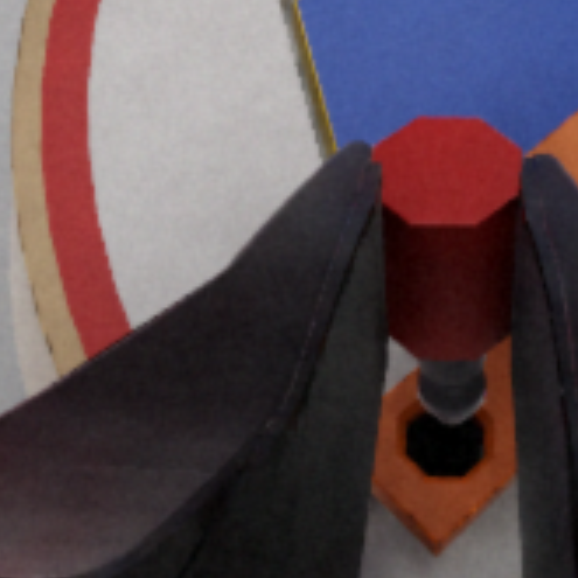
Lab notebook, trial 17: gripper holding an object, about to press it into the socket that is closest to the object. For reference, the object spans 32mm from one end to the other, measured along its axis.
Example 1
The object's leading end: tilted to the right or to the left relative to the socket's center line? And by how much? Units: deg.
Right, 7°
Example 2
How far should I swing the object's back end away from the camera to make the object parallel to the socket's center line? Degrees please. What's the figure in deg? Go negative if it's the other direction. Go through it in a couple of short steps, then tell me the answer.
If it were straight, the object would be seen about 26° from end-on
It's seen about 37° from end-on
Its back end leans 37 - 26 = 11° further from the camera, so its leading end points nearer to the camera
Answer: -11
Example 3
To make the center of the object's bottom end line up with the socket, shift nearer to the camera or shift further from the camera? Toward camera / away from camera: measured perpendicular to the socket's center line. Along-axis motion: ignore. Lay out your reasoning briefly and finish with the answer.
Leading end at [452, 415], socket at [445, 436]
Gap along the axis ≈ 9.3 mm
Pushed straight in, it lands at [445, 458]
Its miss has a component of 22.4 px nearer to the camera
Scale that way ≈ 10.03 px/mm
Offset = 22.4 / 10.03 = 2.2 mm
Answer: Further
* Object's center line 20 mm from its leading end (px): [448, 265]
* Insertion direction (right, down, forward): [-0.09, 0.63, 0.78]
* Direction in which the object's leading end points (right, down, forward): [0.01, 0.77, 0.64]
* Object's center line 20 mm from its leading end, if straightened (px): [471, 307]
